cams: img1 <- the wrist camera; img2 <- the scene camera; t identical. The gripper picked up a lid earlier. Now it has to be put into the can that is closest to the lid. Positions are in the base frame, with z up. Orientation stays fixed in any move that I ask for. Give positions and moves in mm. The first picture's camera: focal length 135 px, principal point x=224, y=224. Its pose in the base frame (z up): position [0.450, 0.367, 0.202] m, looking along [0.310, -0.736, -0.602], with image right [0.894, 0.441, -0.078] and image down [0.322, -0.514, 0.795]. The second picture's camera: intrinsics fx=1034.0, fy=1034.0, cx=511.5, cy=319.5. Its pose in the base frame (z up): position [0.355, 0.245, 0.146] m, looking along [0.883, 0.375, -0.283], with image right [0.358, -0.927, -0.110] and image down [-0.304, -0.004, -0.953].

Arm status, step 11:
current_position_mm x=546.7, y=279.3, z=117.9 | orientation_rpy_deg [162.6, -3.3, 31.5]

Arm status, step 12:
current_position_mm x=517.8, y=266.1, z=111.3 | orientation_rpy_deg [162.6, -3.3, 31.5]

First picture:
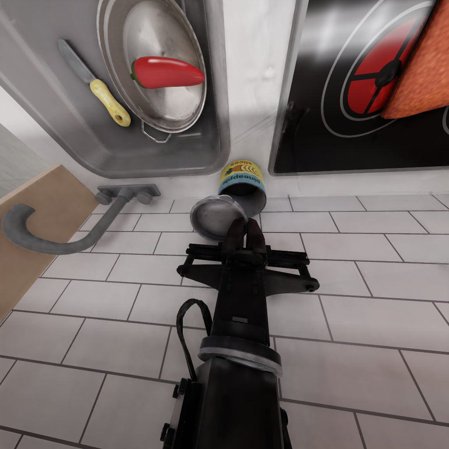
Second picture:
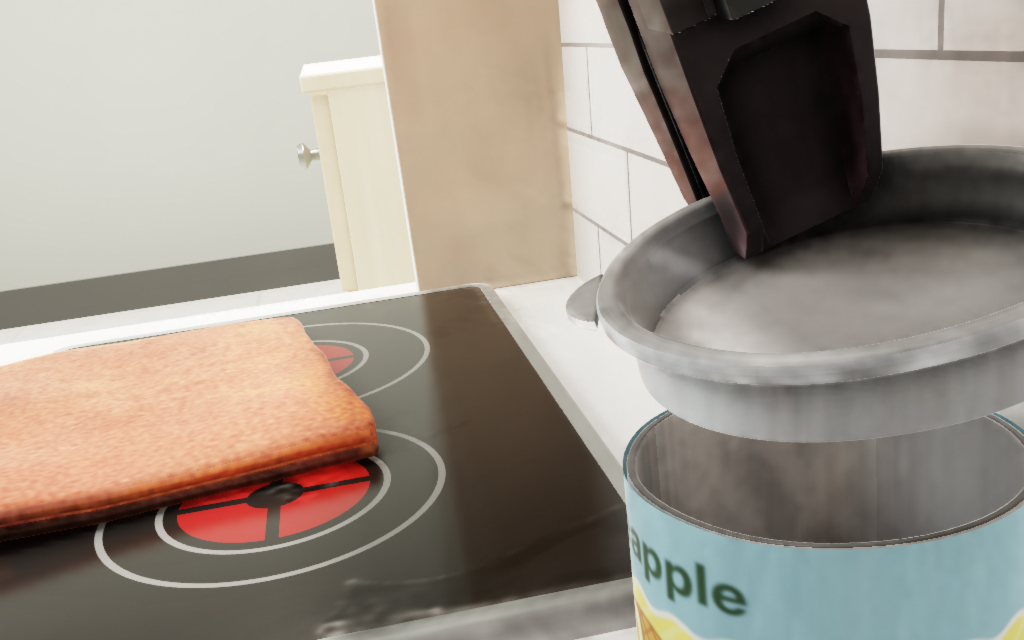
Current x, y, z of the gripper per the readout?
x=517.8, y=266.1, z=111.3

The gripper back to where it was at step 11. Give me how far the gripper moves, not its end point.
x=28.9, y=13.2, z=6.6
